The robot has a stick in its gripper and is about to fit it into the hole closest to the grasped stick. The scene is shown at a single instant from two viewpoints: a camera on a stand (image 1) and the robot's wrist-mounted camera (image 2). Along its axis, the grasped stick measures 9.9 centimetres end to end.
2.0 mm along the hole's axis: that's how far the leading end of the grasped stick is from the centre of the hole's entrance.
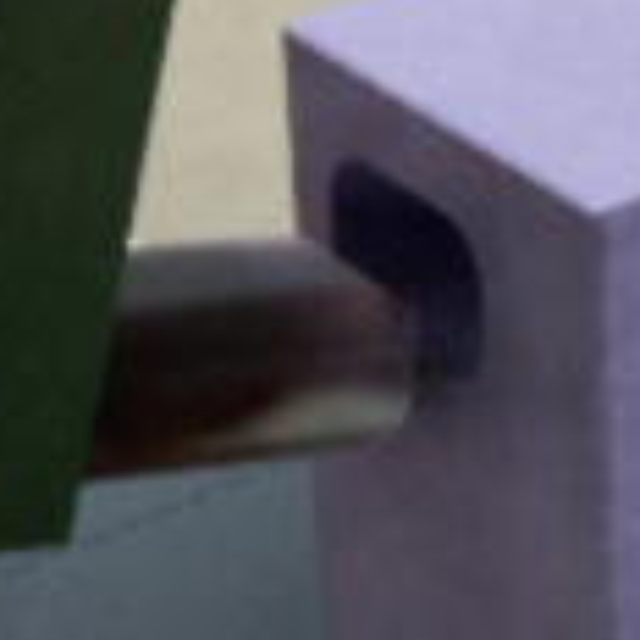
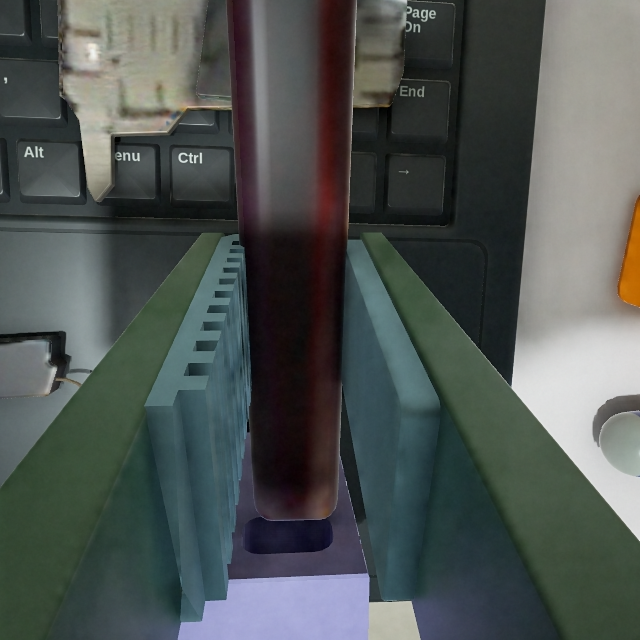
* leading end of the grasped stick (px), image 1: [367, 336]
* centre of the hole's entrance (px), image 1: [405, 267]
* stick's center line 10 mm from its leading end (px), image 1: [239, 349]
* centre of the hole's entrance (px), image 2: [287, 533]
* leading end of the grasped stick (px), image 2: [296, 507]
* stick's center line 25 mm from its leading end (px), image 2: [295, 401]
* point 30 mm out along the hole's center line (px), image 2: [285, 378]
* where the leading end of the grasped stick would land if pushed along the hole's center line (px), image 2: [296, 517]
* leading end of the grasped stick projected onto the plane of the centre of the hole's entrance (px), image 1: [393, 326]
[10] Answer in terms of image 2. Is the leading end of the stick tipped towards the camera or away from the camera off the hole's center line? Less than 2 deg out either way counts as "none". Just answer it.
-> away
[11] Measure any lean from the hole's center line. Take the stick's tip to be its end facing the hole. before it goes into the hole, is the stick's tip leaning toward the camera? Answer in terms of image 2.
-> no
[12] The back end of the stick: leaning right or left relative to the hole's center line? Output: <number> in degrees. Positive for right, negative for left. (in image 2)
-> 0
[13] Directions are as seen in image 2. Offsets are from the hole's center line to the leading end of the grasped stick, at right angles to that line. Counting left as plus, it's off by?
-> -1.8 mm
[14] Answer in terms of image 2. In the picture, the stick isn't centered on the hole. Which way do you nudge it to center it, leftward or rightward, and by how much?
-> Leftward, 1.8 mm
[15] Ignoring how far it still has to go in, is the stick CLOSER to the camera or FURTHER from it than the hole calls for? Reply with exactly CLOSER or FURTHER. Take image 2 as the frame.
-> FURTHER
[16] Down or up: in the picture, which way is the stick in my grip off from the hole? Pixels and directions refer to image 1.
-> down
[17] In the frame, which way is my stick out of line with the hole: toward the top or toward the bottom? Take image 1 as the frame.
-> bottom
